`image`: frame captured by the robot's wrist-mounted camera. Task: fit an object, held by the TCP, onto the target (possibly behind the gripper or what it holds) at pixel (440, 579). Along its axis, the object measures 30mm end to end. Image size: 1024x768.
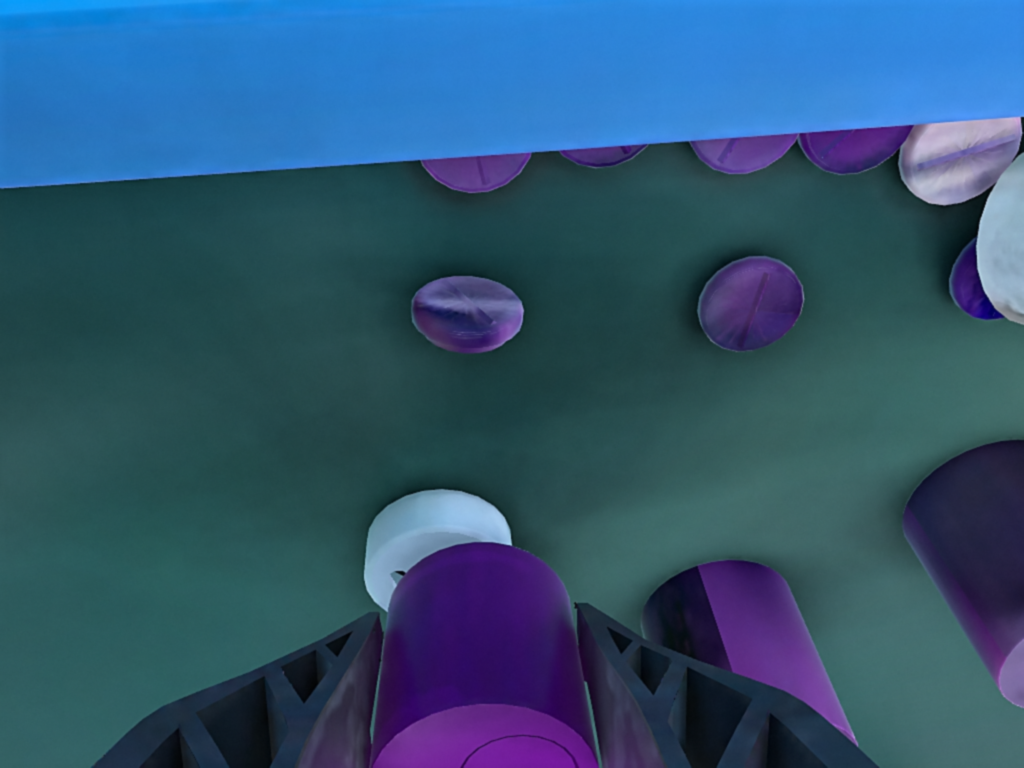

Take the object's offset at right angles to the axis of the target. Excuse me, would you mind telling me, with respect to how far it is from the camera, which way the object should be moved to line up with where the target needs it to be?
Nearer the camera
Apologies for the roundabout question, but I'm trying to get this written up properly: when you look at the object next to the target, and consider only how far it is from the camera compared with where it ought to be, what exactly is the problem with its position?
It's too far from the camera
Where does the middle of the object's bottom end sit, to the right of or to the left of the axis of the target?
right
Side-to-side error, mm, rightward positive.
5.8 mm
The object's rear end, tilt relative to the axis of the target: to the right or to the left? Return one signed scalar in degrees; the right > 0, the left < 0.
-1
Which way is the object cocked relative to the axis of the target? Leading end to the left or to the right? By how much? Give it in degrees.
right, 1°
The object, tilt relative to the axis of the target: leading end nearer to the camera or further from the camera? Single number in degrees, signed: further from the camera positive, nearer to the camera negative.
11
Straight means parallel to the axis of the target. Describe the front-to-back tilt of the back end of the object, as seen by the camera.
Leaning toward the camera
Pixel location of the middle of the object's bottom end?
(479, 615)
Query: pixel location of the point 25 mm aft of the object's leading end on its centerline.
(483, 753)
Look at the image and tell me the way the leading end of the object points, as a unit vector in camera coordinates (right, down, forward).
[-0.05, -0.43, 0.90]
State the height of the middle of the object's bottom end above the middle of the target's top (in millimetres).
5.3 mm
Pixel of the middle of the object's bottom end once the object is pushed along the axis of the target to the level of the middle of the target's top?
(478, 587)
